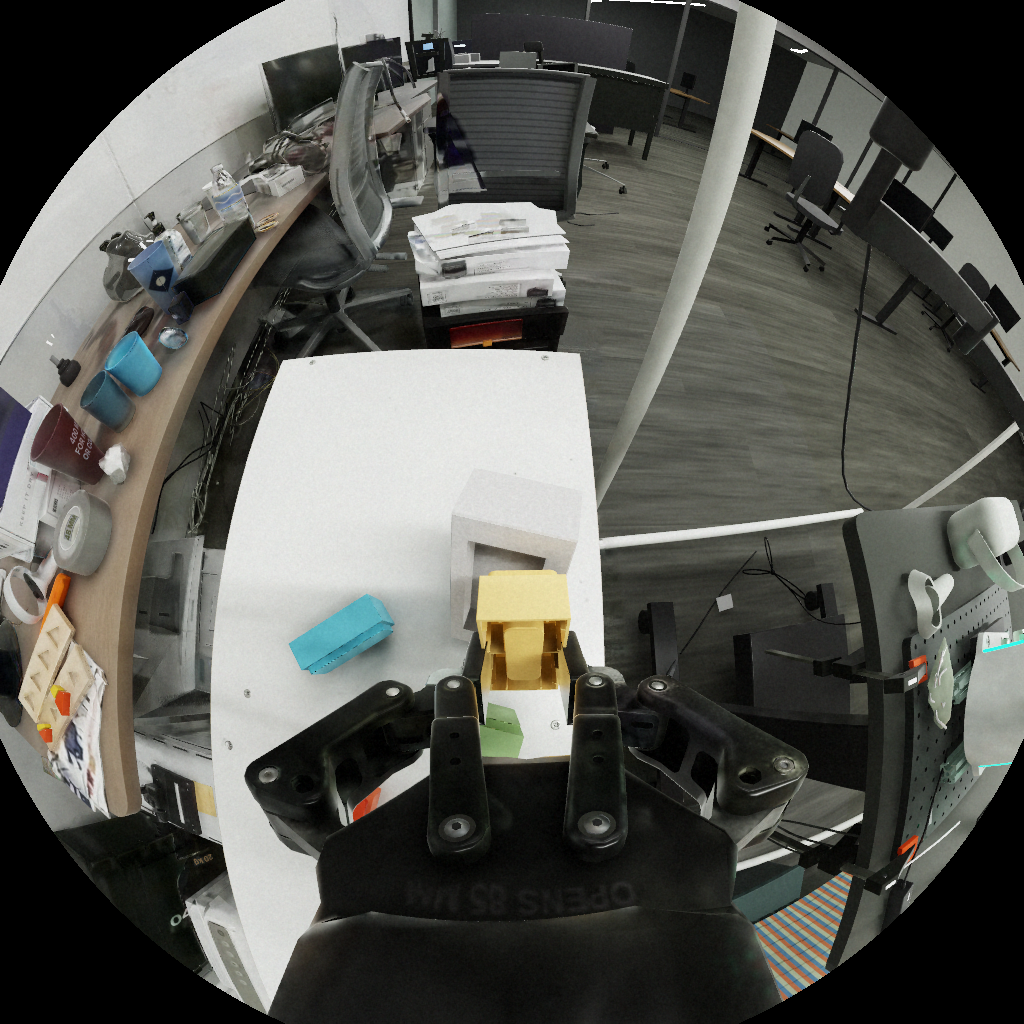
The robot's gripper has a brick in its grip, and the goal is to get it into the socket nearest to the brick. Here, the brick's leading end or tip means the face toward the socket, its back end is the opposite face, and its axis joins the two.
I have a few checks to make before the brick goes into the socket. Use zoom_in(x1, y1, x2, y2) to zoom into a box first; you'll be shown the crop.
zoom_in(410, 470, 700, 760)
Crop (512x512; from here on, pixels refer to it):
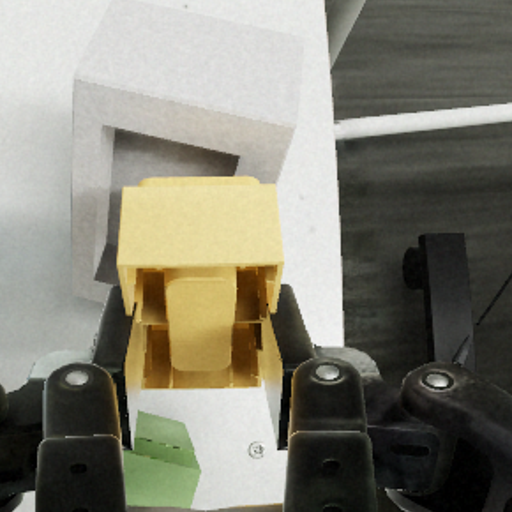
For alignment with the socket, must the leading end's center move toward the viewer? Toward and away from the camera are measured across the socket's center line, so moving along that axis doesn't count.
No
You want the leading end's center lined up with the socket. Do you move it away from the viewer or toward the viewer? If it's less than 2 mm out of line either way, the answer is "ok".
Away
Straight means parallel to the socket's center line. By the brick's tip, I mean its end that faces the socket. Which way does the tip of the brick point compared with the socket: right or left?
Left
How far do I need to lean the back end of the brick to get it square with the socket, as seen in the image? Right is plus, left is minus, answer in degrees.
-11°
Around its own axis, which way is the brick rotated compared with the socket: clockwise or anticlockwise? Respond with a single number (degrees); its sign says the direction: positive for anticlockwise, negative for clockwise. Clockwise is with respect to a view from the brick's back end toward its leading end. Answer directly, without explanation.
+8
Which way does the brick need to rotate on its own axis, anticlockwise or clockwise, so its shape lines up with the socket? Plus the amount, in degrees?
Clockwise, 8°
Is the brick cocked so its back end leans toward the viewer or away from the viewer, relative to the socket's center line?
Away
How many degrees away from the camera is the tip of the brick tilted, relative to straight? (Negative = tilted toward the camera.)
-2°
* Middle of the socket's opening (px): (157, 228)
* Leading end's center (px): (199, 251)
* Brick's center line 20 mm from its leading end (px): (200, 323)
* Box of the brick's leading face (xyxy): [136, 174, 261, 308]
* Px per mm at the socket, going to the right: 3.9
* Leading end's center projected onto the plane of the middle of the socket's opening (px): (203, 232)
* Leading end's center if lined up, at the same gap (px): (152, 246)
